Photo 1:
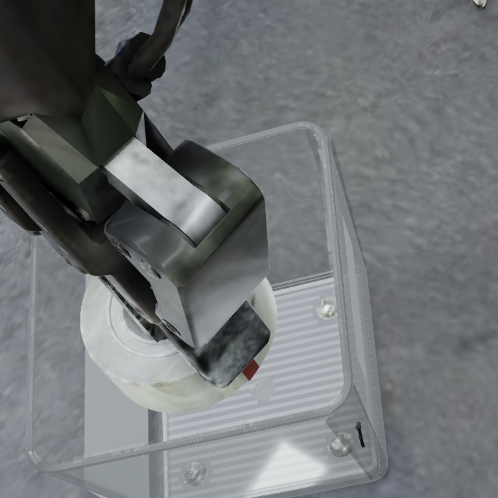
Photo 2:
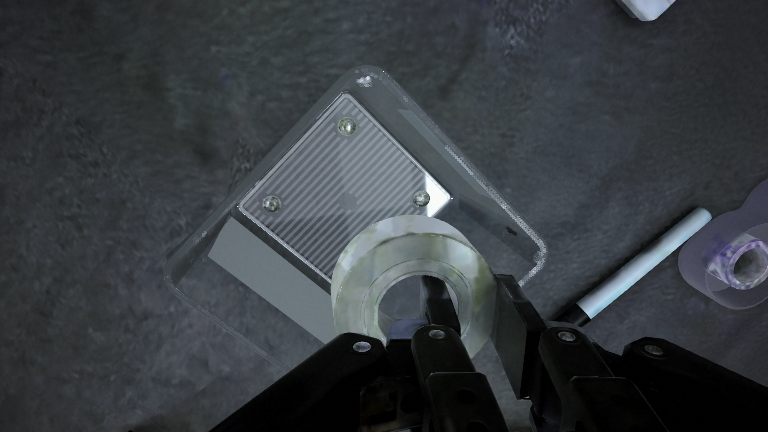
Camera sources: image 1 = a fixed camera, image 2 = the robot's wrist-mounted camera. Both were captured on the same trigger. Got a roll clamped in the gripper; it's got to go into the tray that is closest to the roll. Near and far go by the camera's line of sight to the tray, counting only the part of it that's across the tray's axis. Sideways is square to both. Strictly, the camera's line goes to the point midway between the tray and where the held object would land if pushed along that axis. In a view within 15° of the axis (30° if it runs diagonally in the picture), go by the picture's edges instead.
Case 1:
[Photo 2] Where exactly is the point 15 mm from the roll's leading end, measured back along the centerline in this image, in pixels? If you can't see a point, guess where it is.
[416, 306]

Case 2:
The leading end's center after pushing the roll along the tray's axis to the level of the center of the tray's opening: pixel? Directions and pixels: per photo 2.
[406, 283]

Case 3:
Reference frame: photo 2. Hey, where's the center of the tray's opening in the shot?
[366, 265]

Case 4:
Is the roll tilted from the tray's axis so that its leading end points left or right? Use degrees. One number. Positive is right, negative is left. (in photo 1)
-1

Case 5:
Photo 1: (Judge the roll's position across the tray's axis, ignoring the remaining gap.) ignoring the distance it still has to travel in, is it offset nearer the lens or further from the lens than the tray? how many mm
nearer the lens, 15.8 mm

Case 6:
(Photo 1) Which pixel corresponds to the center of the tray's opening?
[178, 290]

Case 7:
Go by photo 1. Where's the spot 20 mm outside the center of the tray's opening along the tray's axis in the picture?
[151, 258]

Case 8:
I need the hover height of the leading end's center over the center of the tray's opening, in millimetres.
2.0 mm

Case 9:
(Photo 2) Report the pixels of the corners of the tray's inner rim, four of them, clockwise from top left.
[364, 62], [548, 254], [367, 423], [160, 277]

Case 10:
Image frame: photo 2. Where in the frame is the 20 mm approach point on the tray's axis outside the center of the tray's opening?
[374, 292]

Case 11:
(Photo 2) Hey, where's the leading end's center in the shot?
[407, 286]

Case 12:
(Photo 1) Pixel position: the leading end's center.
[191, 330]

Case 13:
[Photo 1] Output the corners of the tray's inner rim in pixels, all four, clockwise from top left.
[38, 196], [316, 122], [344, 402], [31, 469]

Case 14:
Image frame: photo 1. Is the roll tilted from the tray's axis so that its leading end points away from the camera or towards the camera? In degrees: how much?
towards, 1 degree

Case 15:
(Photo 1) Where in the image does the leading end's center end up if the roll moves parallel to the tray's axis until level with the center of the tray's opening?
[194, 333]
